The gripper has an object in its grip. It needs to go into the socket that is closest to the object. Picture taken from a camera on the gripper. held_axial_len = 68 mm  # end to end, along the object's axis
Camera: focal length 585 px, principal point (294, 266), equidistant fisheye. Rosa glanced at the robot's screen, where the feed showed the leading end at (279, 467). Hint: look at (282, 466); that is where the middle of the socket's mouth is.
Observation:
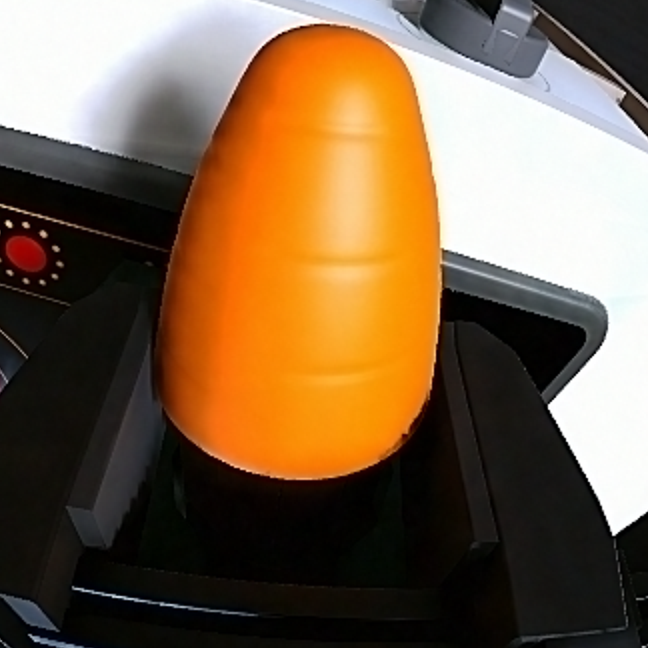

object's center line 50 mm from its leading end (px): (318, 182)
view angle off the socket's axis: 31 degrees
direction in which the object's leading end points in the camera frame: [-0.10, 0.84, 0.53]
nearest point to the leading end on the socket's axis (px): (282, 455)
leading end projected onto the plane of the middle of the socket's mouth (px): (279, 478)

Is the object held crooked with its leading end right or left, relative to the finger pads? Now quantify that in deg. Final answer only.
0 degrees

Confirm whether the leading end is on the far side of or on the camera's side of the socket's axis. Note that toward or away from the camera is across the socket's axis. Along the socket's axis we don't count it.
camera's side

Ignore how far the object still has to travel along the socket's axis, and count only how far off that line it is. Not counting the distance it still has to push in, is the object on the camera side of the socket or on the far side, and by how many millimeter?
On the camera side, 2.5 mm.

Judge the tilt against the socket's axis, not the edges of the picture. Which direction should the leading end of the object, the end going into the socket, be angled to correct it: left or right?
right

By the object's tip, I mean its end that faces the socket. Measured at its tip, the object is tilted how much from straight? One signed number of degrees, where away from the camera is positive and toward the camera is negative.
-7°

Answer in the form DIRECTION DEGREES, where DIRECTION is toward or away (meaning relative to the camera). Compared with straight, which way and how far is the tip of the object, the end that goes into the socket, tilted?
toward 7
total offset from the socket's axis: 2.5 mm
